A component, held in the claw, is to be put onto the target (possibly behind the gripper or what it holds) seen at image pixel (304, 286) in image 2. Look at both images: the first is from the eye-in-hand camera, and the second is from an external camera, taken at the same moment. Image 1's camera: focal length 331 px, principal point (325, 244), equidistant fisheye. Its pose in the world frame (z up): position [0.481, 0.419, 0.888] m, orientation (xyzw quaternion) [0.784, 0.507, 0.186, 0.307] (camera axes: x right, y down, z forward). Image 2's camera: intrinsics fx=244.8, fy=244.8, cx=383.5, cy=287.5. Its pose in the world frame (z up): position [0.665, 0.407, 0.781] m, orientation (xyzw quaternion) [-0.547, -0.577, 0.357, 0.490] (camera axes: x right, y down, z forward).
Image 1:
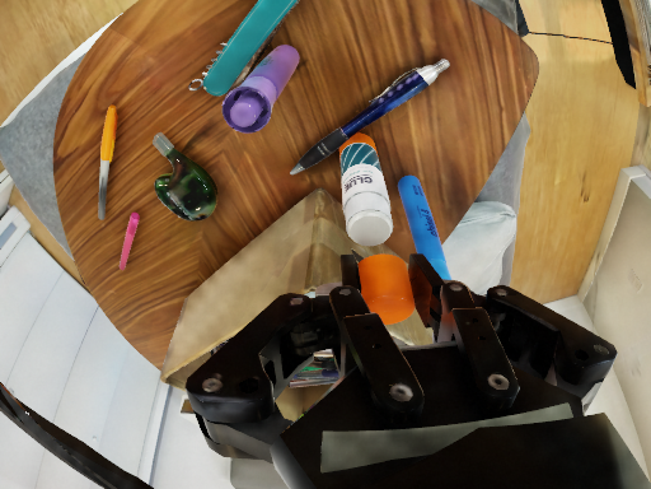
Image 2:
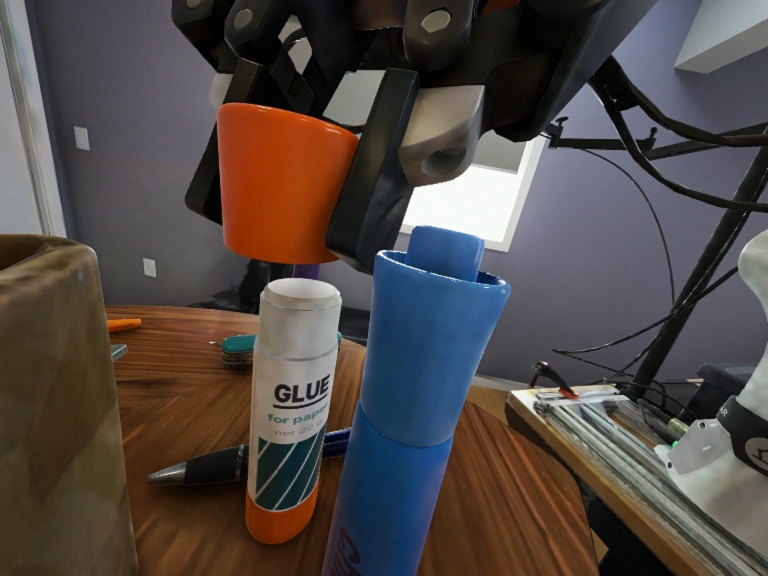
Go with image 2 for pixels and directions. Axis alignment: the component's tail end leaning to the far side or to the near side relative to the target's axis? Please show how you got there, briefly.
Leading end at (291, 246)
20 mm back along its center line: (293, 153)
If it were straight, that would be at (297, 155)
The difference has a component of 1.9 px to the near side
At about 0.87 px/mm, that's 1.9 / 0.87 = 2.2 mm
Its tail end leans asin(2.2 / 20) = 6° that way, so its leading end points to the far side
Answer: Near side
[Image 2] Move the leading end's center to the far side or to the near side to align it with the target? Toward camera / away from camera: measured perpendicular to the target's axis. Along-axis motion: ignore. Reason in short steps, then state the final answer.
Image 2: leading end at (291, 246), target at (304, 286)
Image 1: leading end at (380, 270), target at (370, 231)
Let g be the gap along the axis, d the offset away from image 2's camera, and s the offset to the right in image 2
s ≈ -4.4 mm
In image 2 it looks 9.5 mm out along the axis: 0.95 g + 0.3 d + 0.01 s = 9.5
In image 1 it looks 20.5 mm out along the axis: 0.65 g - 0.68 d - 0.34 s = 20.5
Solving: g = 14.5 mm, d = -14.1 mm
Answer: Far side
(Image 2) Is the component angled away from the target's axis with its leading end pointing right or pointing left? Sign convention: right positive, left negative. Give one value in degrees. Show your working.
Leading end at (291, 246)
20 mm back along its center line: (293, 153)
If it were straight, that would be at (297, 155)
The difference has a component of 4.4 px left
At about 5.05 px/mm, that's 4.4 / 5.05 = 0.9 mm
Its tail end leans asin(0.9 / 20) = 3° that way, so its leading end points right
Answer: 3
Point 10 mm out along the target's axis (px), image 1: (372, 244)
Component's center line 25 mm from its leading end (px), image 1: (385, 312)
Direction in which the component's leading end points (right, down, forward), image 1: [-0.01, -0.75, 0.66]
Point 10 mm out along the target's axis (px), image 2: (307, 255)
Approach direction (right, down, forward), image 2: [-0.17, 0.95, 0.26]
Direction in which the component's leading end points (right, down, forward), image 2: [-0.16, 0.91, 0.37]
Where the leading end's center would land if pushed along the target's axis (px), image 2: (286, 301)
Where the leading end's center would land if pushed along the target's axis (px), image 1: (377, 251)
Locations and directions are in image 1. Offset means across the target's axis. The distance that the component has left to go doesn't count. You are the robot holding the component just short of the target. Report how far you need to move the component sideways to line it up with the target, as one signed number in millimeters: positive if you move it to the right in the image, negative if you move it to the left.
-2.3 mm
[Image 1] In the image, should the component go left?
Yes
